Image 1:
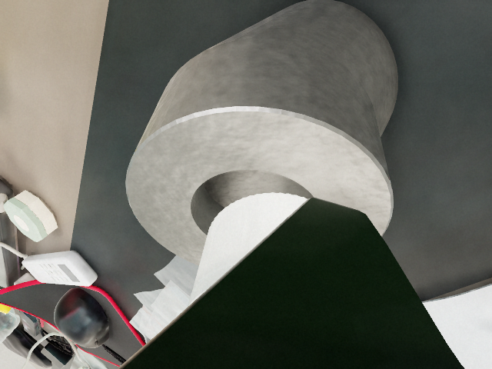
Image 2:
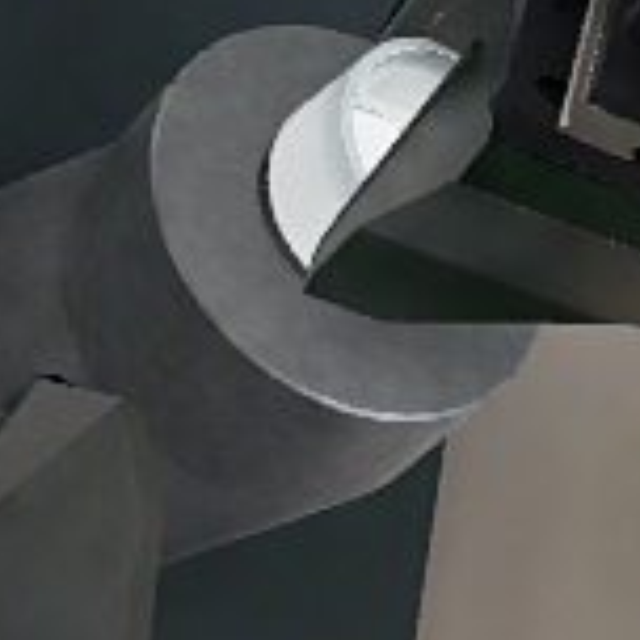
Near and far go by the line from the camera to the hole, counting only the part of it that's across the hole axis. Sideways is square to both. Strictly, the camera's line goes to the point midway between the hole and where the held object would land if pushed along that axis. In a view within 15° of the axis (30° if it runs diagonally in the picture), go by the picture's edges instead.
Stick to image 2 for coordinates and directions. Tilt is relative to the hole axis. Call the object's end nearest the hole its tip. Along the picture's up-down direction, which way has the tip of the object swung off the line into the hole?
Upward
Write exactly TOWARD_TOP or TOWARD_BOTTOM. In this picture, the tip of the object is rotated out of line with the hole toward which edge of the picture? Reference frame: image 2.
TOWARD_TOP
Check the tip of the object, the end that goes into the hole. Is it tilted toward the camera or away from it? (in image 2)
Away from it
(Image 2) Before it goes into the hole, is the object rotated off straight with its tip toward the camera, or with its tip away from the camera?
It's rotated with its tip away from the camera.
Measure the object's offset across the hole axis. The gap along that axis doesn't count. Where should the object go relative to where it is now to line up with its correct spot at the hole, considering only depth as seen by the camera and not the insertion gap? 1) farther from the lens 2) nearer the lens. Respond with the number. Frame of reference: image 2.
1
